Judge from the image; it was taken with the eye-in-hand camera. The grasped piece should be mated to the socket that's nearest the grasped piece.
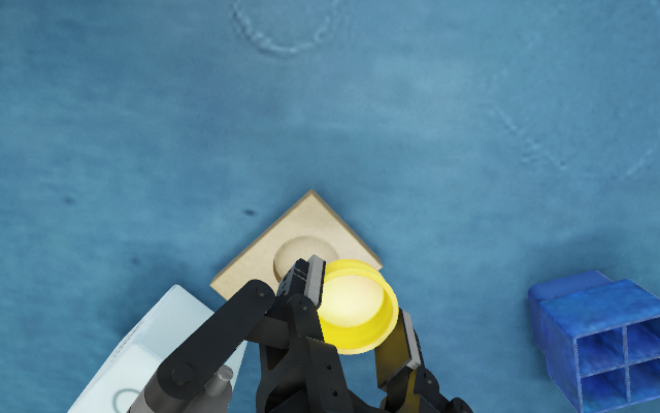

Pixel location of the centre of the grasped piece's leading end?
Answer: (347, 293)
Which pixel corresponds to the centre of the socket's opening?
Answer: (306, 267)
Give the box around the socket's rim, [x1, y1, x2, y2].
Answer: [272, 235, 340, 297]
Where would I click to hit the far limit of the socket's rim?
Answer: (307, 297)
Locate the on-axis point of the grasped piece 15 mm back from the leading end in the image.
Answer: (349, 309)
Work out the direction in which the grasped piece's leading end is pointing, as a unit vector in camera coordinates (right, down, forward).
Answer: [-0.02, -0.30, 0.95]
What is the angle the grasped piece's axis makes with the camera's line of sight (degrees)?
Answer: 30°
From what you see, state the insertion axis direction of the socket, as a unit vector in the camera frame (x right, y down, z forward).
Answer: [-0.02, -0.30, 0.95]
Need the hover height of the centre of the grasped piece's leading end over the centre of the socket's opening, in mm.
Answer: 63 mm
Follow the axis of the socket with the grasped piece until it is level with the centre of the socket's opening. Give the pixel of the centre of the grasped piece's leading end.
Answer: (341, 246)
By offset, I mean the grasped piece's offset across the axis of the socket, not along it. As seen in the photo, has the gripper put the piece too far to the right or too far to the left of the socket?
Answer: It has put it too far to the right.
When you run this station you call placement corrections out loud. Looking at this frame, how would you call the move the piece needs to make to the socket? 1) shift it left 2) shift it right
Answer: 1
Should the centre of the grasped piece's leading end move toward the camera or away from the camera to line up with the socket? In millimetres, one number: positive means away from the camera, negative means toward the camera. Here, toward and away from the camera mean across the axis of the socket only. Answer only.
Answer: 15
